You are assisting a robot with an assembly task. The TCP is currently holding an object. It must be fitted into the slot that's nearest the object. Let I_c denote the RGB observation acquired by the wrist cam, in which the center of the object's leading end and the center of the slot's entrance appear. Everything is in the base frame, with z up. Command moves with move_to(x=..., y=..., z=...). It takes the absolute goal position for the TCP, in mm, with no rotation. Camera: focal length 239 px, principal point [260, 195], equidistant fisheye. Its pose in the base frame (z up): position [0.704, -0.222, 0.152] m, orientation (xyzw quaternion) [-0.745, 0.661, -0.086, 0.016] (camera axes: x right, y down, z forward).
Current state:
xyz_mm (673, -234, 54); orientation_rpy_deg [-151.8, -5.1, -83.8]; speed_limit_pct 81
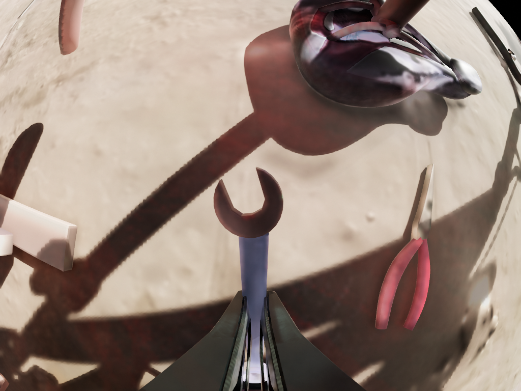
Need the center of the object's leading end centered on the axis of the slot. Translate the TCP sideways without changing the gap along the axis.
move_to(x=672, y=-234, z=56)
